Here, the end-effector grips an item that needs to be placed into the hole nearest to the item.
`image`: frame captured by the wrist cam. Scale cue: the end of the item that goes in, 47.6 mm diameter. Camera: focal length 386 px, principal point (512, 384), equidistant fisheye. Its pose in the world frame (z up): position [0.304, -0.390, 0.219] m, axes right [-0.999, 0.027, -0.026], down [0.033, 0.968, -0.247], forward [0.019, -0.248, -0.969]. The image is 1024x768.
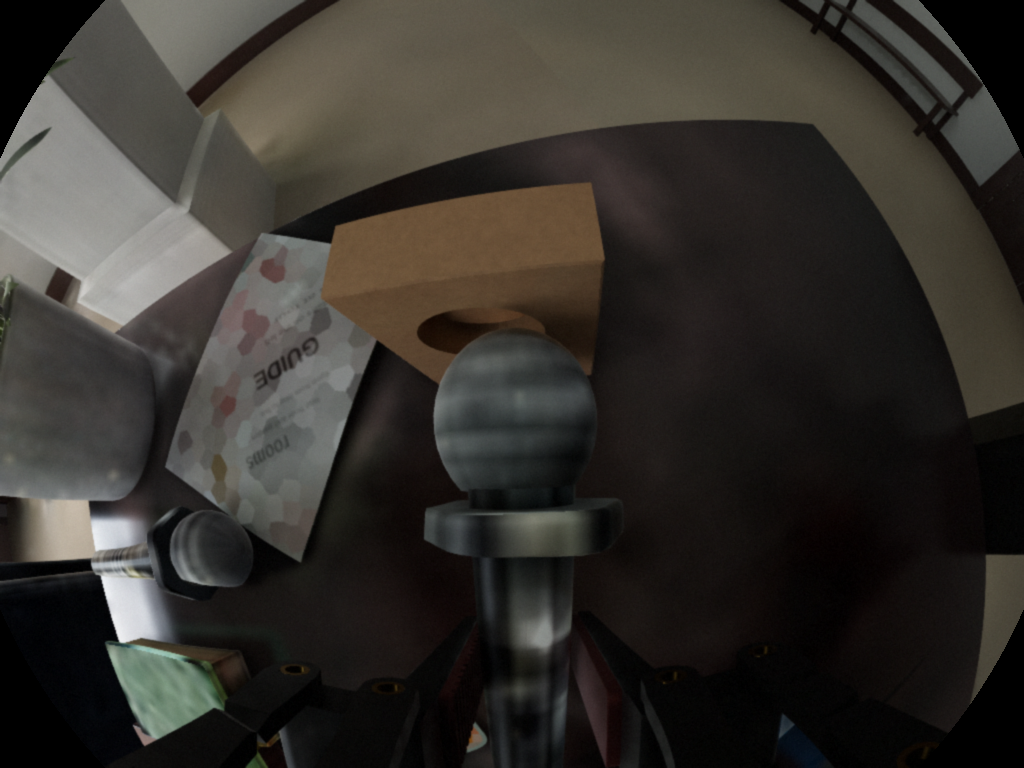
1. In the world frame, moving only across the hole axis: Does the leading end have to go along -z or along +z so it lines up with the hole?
-z
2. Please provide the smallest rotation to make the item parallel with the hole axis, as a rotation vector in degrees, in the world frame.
[1, 0, 0]
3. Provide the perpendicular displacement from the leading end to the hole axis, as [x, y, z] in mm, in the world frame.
[12.8, 0.0, -14.6]
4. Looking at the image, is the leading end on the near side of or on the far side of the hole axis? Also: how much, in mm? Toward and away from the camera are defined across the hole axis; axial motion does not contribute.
near side, 15.3 mm
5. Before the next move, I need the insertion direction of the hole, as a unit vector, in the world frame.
[0.00, -1.00, 0.00]
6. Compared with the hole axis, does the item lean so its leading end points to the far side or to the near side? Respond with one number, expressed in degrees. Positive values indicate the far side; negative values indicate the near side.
-0.8
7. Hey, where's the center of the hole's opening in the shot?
(481, 335)
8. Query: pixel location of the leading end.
(512, 333)
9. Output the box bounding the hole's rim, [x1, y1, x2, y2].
[416, 307, 544, 355]
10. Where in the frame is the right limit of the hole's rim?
(545, 334)
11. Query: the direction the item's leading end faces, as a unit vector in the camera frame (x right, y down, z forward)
[-0.03, -0.97, 0.23]
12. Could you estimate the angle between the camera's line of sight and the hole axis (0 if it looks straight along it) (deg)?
68.4°
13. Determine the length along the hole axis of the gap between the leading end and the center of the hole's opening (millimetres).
5.3 mm
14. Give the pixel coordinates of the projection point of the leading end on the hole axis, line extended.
(481, 348)
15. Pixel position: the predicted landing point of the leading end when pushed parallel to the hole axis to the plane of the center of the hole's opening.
(512, 319)
